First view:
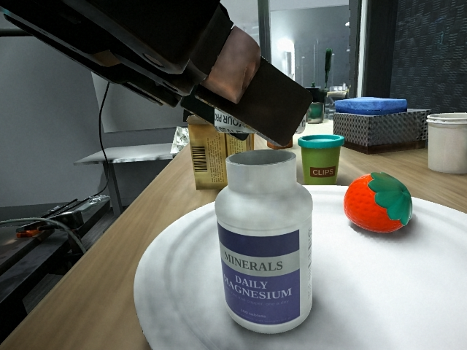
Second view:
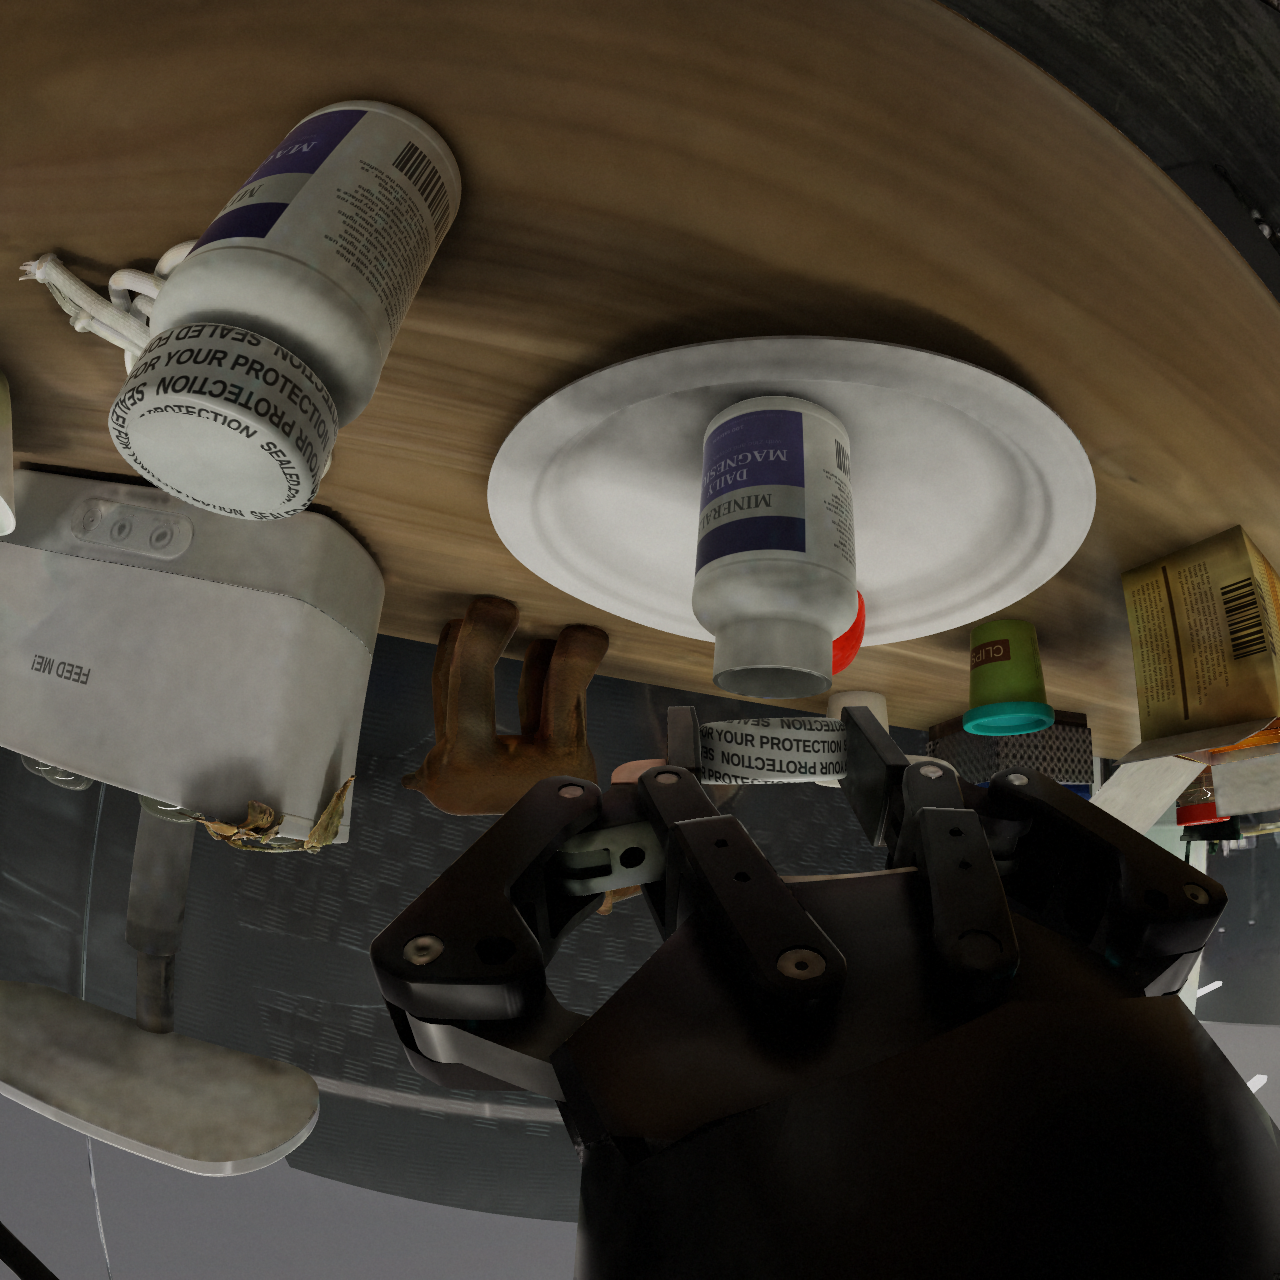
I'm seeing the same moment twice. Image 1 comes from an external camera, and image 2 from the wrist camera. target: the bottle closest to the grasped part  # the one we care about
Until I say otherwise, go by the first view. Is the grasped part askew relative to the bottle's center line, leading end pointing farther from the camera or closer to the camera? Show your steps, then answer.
If it were straight, the grasped part would be seen about 82° from end-on
It's seen about 91° from end-on
Its tail end leans 91 - 82 = 9° farther from the camera, so its leading end points closer to the camera
=> closer
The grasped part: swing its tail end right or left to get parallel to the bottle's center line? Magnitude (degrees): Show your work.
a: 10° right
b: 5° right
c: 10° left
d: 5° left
Leading end at (259, 133)
10 mm back along its center line: (259, 110)
If it were straight, that would be at (257, 110)
The difference has a component of 1.9 px right
At about 2.3 px/mm, that's 1.9 / 2.3 = 0.8 mm
Its tail end leans asin(0.8 / 10) = 5° that way, so its leading end points left
=> d
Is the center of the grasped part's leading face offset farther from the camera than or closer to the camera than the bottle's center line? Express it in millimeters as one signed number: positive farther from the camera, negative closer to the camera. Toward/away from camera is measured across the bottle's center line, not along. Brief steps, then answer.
The first view: leading end at (259, 133), bottle at (260, 156)
The second view: leading end at (770, 723), bottle at (772, 684)
Let g be the gap along the axis, d the offset away from the first view's camera, and s the offset to the right in the first view
s ≈ 0.0 mm
In the first view it looks 10.3 mm out along the axis: 0.97 g + 0.23 d = 10.3
In the second view it looks 0.0 mm across the axis (right is positive): 0.85 d - 0.53 s = 0.0
Solving: g = 10.6 mm, d = 0.0 mm
=> 0.0
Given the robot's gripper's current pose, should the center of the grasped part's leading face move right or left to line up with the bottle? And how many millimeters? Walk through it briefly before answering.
Leading end at (259, 133), bottle at (260, 156)
Gap along the axis ≈ 10.6 mm
Pushed straight on, it lands at (260, 156)
Its miss has a component of 0.1 px left
Scale that way ≈ 2.2 px/mm
Offset = 0.1 / 2.2 = 0.0 mm
=> 0.0 mm
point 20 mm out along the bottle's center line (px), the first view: (258, 111)
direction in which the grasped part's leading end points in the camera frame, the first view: [-0.02, 0.99, 0.15]
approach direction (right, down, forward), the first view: [0.08, 0.95, 0.29]
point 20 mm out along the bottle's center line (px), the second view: (768, 758)
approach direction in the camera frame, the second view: [0.10, -0.94, 0.32]
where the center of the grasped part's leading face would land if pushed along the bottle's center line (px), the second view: (772, 684)
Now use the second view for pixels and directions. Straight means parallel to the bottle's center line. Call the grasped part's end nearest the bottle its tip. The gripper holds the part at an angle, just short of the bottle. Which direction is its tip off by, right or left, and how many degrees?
Left, 5 degrees
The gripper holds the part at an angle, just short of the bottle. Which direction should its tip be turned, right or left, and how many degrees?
Right, 5 degrees
